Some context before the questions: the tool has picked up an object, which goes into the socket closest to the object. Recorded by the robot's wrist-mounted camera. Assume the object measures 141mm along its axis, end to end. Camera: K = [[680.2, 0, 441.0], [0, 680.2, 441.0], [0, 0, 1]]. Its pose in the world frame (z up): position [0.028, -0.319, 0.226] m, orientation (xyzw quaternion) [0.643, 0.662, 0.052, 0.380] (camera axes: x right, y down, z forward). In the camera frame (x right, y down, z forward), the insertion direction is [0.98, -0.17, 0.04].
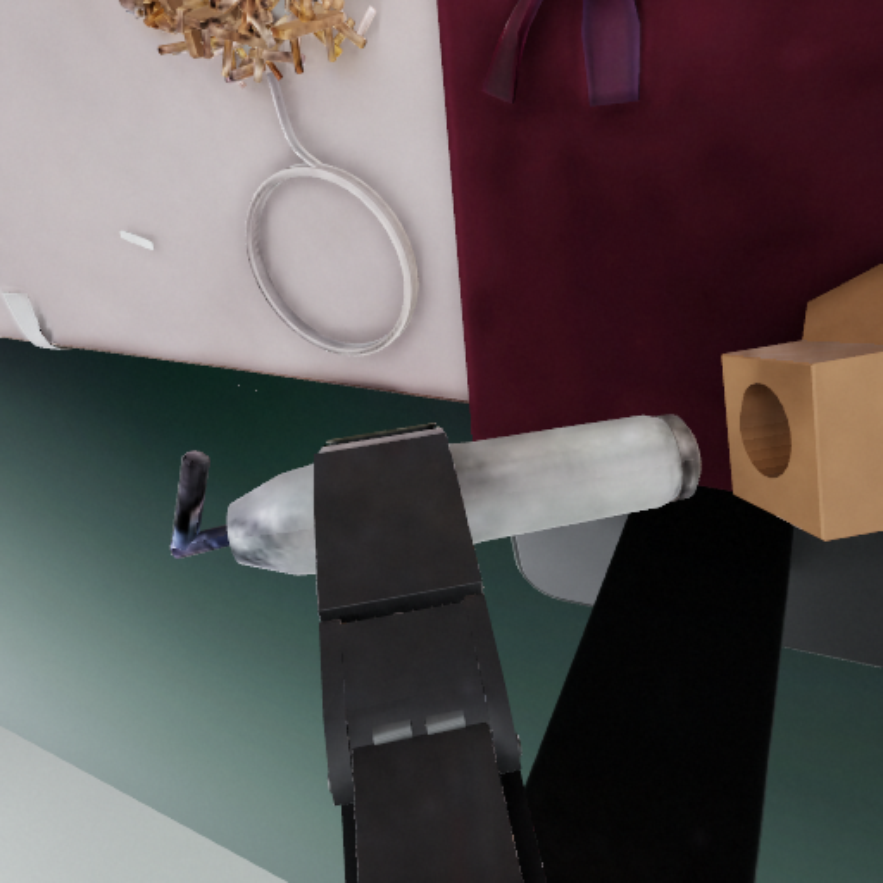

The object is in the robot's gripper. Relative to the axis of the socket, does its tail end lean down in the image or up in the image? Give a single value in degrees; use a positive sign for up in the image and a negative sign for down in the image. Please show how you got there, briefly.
Leading end at (687, 454)
50 mm back along its center line: (507, 485)
If it were straight, that would be at (507, 486)
The difference has a component of 0.2 px up in the image
At about 3.74 px/mm, that's 0.2 / 3.74 = 0.1 mm
Its tail end leans asin(0.1 / 50) = 0° that way
Answer: 0

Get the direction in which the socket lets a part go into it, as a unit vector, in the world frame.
[0.00, 0.83, -0.55]

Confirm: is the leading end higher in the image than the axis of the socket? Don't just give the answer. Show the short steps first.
Leading end at (687, 454), socket at (763, 430)
Gap along the axis ≈ 20.9 mm
Pushed straight in, it lands at (761, 441)
Its miss has a component of 10.1 px down in the image
Scale that way ≈ 3.69 px/mm
Offset = 10.1 / 3.69 = 2.7 mm
Answer: no

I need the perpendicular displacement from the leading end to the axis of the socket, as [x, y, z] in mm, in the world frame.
[-3.4, -0.1, -0.1]
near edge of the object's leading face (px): (703, 451)
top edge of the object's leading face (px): (680, 417)
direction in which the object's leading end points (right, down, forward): [0.98, -0.17, 0.05]
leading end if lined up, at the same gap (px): (688, 443)
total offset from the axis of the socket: 3.4 mm
